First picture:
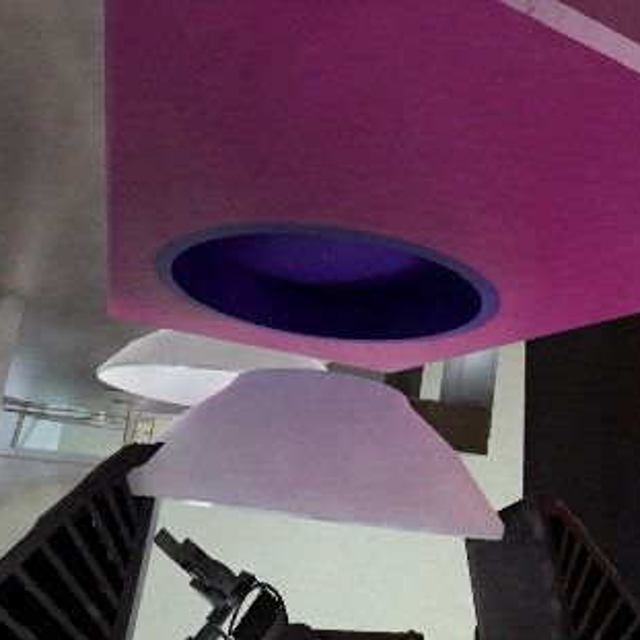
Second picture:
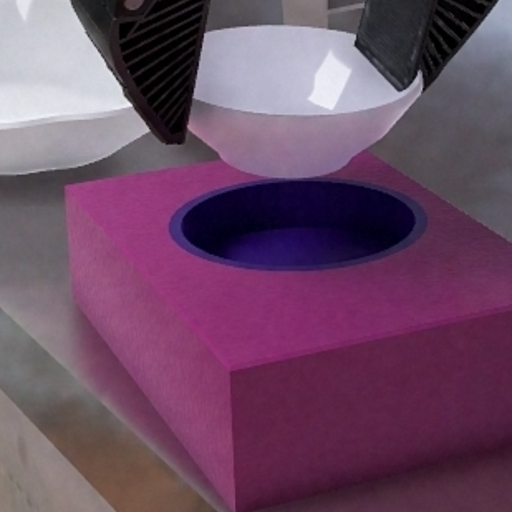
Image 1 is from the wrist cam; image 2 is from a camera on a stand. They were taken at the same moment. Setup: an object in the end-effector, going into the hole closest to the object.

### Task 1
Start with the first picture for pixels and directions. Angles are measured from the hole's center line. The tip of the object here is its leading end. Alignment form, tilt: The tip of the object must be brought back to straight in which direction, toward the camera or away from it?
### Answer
The tip must be brought back 6° toward the camera.

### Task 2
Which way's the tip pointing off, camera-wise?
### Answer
Away from the camera.

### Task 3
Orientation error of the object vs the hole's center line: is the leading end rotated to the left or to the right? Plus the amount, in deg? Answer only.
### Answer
0°

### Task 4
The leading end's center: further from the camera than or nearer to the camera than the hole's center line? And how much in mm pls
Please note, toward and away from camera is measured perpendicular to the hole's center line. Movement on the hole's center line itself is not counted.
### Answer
Further, 2.9 mm

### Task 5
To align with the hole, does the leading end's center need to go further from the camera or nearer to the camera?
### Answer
Nearer

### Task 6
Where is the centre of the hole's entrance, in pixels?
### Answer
[324, 300]

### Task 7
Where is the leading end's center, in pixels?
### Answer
[319, 394]

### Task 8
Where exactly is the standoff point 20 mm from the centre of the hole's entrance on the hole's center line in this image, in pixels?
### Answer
[313, 395]

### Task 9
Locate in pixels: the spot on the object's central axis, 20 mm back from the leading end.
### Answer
[308, 495]

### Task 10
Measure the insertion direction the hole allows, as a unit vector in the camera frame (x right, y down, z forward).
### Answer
[0.12, -0.96, 0.26]

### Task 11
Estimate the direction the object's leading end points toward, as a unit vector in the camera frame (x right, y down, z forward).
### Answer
[0.11, -0.93, 0.35]

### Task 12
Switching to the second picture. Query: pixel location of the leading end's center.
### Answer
[284, 151]

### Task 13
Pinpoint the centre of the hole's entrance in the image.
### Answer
[297, 220]

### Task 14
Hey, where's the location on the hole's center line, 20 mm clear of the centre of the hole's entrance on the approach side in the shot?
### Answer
[295, 150]

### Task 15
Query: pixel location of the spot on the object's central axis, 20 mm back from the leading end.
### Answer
[287, 81]

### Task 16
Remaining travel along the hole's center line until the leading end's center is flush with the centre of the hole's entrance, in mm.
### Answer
19.2 mm

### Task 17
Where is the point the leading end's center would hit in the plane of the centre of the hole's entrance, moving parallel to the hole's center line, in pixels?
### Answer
[286, 219]

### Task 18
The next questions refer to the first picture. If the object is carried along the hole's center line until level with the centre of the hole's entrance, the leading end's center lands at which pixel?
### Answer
[330, 305]
